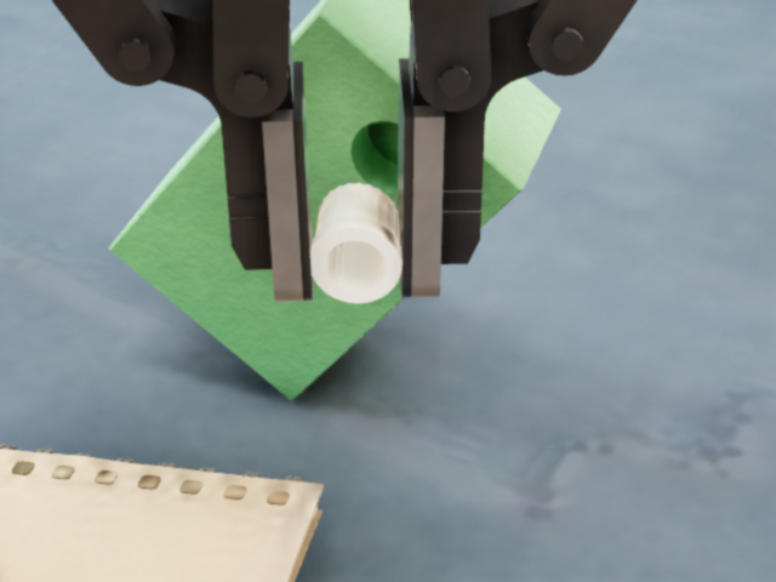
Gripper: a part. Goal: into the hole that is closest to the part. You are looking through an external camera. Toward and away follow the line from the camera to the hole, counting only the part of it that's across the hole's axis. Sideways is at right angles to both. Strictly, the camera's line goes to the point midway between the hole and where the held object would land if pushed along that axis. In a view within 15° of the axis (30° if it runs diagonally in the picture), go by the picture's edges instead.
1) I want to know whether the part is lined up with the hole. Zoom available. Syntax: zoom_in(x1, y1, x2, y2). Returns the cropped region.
zoom_in(240, 70, 510, 340)
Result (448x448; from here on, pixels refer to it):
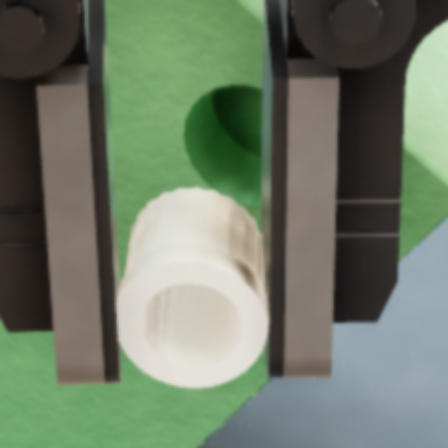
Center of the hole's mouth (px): (249, 146)
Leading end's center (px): (196, 235)
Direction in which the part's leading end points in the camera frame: [0.03, -0.56, 0.83]
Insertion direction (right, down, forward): [0.29, -0.54, 0.79]
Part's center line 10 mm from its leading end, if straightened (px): (167, 282)
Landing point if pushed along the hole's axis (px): (270, 113)
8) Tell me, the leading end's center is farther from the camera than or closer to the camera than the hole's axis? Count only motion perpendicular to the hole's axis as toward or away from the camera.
Closer
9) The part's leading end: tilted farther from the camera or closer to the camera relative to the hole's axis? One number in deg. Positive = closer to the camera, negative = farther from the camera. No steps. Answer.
-7
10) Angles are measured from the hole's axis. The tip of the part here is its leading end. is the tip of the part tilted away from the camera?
yes
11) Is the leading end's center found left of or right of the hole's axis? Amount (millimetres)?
0.1 mm right
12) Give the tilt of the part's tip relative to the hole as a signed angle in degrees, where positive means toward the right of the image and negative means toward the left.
-14°
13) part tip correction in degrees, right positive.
14
